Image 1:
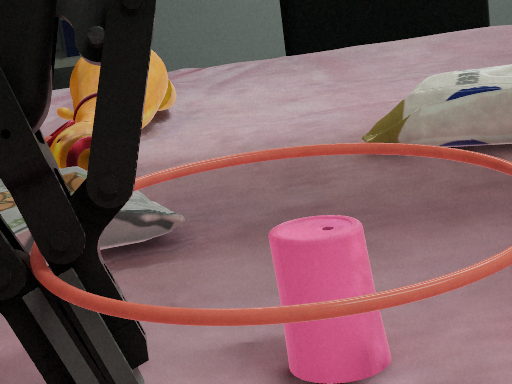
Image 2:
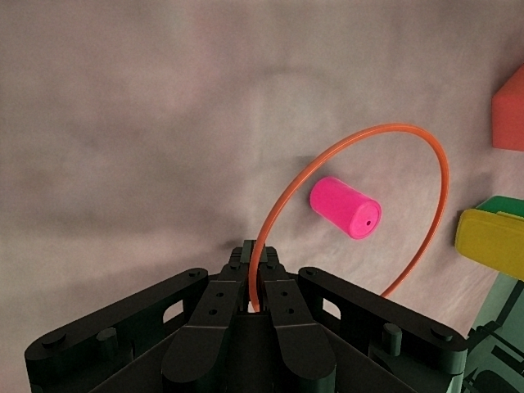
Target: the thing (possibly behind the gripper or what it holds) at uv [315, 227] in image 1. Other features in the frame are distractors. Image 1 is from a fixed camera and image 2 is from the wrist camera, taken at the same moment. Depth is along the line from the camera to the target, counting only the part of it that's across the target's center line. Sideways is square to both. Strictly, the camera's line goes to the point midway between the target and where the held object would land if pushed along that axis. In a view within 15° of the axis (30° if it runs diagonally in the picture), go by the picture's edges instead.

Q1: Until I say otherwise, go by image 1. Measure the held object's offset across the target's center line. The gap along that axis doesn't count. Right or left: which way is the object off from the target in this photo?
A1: It's off to the left.

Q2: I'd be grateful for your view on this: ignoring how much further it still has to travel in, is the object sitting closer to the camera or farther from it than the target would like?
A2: closer

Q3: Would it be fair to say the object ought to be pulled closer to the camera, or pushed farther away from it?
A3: pushed

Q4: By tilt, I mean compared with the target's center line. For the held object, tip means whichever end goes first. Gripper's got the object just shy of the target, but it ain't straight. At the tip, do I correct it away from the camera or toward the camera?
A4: Toward
